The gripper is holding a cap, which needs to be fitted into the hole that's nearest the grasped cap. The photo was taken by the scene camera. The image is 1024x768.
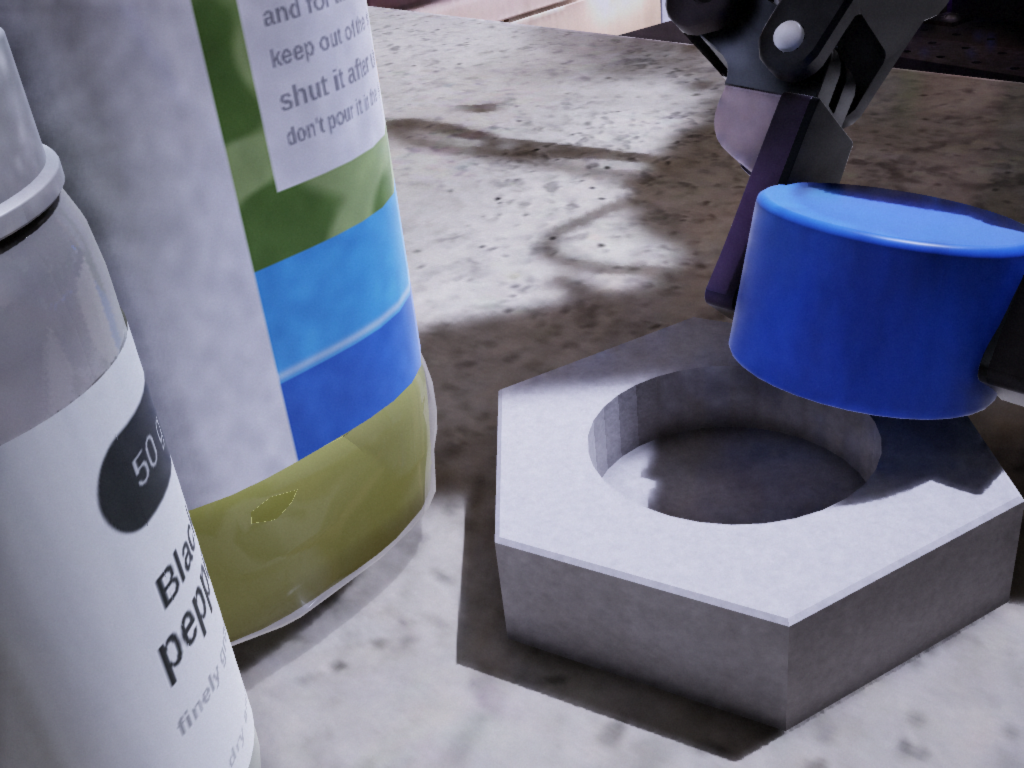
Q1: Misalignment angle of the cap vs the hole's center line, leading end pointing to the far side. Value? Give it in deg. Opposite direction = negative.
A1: -11

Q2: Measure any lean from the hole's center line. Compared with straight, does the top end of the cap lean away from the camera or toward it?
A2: away

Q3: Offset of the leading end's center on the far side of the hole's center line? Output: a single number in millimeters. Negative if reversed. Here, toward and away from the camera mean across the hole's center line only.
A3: 9.7

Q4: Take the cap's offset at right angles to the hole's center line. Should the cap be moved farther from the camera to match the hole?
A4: No

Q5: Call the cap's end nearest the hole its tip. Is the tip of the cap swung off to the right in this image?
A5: No.

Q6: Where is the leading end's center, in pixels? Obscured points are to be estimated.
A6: (857, 369)

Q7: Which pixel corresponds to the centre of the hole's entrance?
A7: (730, 436)

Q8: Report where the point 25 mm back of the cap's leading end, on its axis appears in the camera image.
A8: (892, 218)

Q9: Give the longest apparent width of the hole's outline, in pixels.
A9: 294 px

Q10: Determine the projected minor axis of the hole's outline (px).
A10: 158 px

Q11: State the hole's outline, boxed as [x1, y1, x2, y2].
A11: [587, 365, 881, 524]

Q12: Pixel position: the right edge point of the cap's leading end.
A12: (994, 393)

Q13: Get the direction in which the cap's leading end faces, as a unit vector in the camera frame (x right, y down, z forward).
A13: [-0.10, 0.92, 0.37]

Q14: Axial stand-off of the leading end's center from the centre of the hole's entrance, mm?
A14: 7.5 mm

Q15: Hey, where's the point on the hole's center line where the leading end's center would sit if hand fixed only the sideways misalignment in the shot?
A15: (730, 396)

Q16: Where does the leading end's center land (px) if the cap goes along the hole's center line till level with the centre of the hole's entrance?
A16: (855, 409)

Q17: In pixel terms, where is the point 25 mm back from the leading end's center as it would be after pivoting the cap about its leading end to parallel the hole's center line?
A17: (866, 225)
